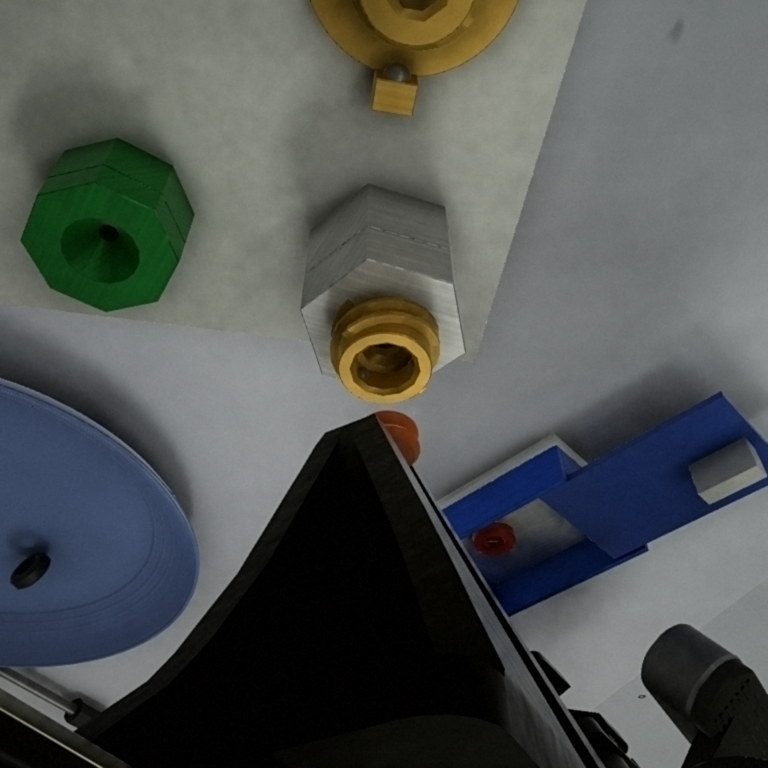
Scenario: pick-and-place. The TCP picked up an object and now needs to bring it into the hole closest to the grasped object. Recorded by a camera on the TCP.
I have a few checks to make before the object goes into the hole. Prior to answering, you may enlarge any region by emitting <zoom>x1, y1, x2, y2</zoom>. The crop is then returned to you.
<zoom>300, 260, 520, 480</zoom>
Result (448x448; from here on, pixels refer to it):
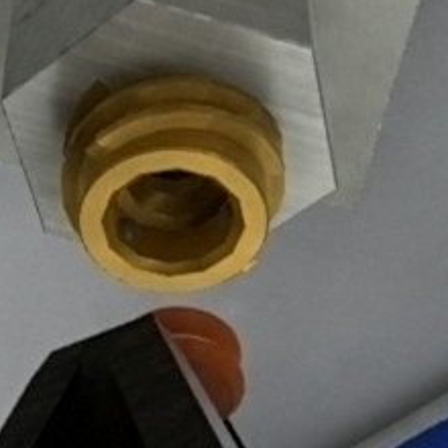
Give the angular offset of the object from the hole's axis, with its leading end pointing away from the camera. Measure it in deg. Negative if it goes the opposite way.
+1
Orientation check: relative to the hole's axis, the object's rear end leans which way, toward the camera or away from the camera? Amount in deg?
toward, 1 degree
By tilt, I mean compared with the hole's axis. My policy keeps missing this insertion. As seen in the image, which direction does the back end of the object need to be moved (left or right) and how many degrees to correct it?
Left, 3 degrees
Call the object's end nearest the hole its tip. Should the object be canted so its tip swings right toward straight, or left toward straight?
Right
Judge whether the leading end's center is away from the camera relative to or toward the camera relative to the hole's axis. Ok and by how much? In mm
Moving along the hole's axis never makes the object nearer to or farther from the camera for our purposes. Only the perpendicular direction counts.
toward, 5.0 mm
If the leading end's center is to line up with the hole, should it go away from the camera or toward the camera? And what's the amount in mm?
away, 5.0 mm
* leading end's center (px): (174, 345)
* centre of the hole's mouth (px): (173, 223)
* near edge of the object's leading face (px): (174, 297)
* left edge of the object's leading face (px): (109, 348)
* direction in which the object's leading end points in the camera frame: [-0.05, -0.65, 0.76]
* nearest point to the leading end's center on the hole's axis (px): (174, 383)
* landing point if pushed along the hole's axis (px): (173, 186)
